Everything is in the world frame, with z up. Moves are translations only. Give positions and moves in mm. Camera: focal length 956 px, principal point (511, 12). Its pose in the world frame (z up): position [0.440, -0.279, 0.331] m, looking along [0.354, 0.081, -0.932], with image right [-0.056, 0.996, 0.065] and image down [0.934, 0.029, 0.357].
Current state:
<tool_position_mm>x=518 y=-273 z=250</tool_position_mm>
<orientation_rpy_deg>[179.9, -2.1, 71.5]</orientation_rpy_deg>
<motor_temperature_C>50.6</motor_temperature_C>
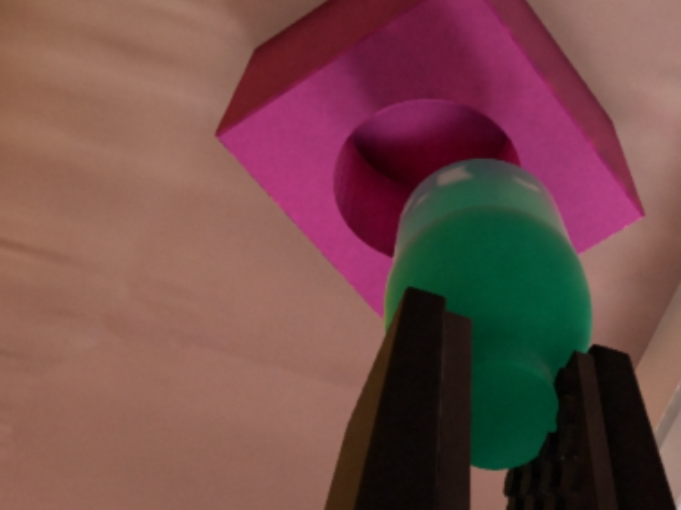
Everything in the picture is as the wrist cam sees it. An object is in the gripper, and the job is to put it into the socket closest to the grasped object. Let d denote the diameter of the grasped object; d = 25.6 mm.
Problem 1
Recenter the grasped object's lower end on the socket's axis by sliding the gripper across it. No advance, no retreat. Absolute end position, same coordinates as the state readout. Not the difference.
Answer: x=523 y=-281 z=250
